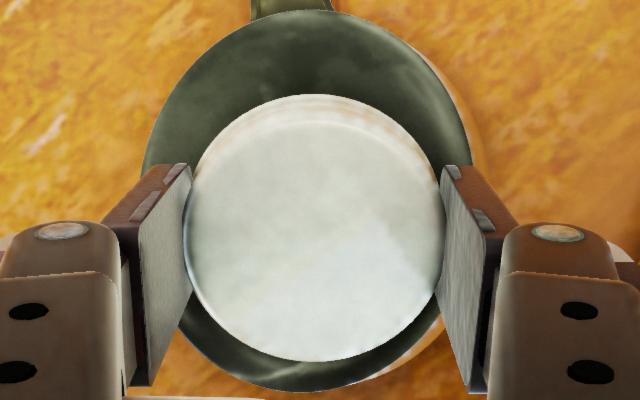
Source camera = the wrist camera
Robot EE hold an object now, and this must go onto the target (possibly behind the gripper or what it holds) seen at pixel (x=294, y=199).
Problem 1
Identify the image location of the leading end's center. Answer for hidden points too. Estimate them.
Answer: [314, 220]
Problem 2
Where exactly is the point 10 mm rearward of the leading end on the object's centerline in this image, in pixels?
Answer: [314, 240]
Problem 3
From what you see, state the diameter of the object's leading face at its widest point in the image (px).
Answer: 255
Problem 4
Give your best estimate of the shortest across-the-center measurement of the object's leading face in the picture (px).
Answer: 241
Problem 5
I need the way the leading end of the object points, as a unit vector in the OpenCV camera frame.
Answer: [-0.01, -0.29, 0.96]
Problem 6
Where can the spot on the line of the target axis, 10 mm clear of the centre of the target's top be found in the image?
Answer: [284, 197]
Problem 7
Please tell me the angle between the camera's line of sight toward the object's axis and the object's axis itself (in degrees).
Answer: 18
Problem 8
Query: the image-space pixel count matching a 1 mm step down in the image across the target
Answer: 5.2
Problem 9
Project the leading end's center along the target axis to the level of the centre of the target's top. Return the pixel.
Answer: [324, 220]
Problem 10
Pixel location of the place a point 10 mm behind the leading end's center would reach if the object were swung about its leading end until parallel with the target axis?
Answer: [304, 220]
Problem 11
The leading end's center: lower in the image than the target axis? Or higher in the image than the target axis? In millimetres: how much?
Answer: 4 mm lower
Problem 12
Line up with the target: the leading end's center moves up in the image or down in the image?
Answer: up
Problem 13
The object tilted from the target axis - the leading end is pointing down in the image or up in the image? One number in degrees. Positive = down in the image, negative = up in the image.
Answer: -18
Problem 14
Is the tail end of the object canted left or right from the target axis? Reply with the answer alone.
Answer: right
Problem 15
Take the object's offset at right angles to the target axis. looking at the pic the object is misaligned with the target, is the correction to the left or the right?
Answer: to the left
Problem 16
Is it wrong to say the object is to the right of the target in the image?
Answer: No
